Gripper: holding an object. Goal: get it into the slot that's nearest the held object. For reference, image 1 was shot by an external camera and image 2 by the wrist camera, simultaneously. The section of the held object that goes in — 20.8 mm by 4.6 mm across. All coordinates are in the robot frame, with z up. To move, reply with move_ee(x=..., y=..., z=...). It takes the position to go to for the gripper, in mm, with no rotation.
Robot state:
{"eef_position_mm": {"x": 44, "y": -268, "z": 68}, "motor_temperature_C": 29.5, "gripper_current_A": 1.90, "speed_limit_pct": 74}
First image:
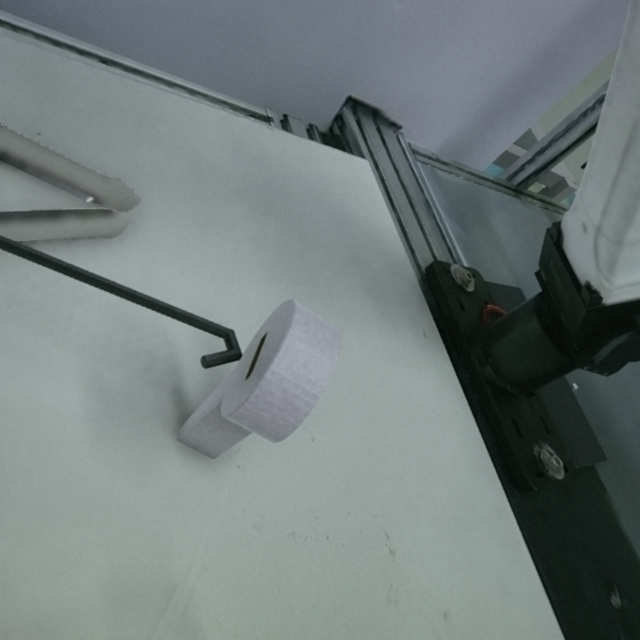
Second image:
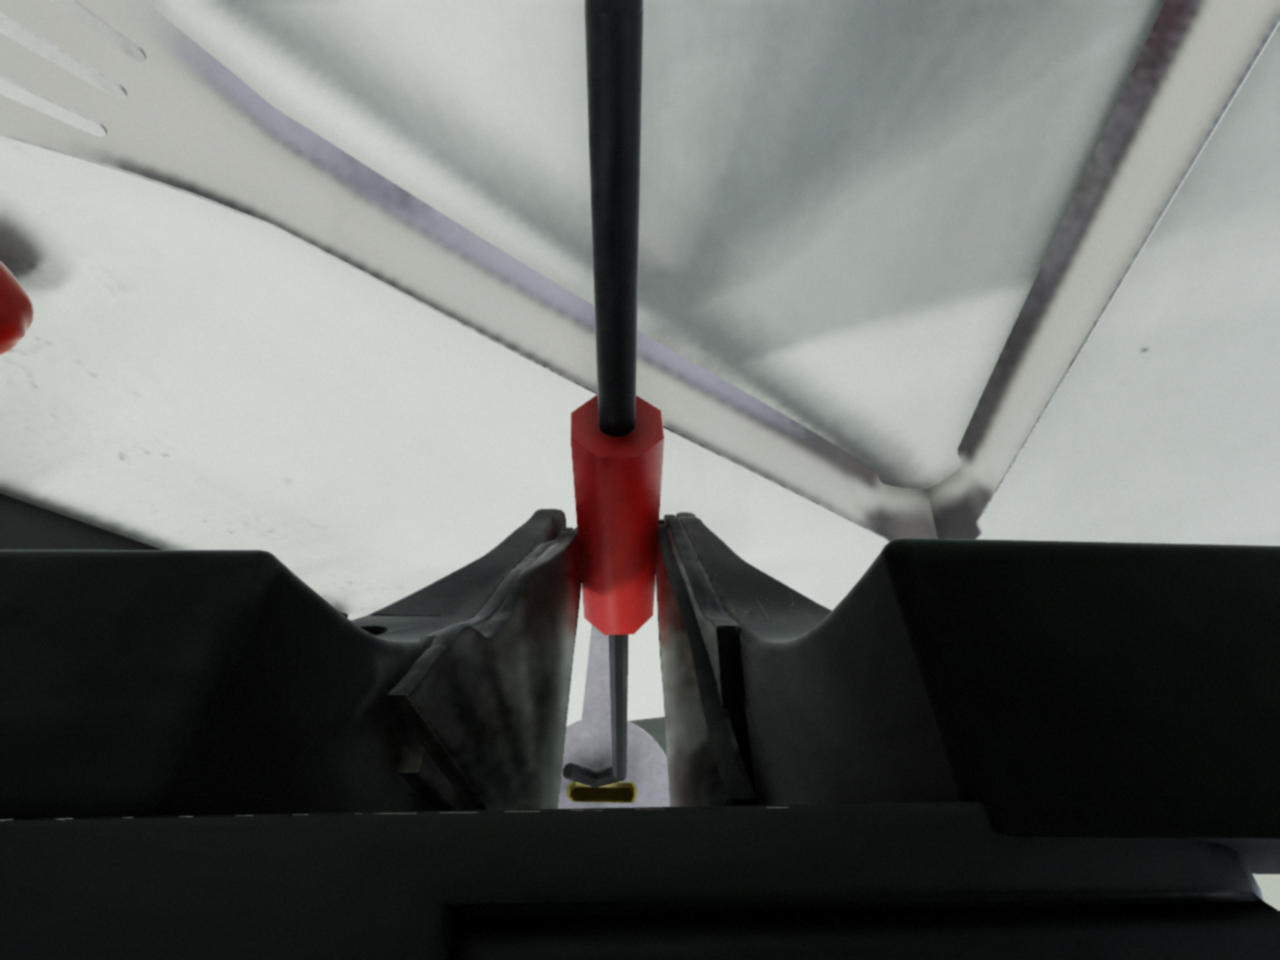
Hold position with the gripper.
move_ee(x=44, y=-268, z=68)

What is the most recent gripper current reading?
1.90 A
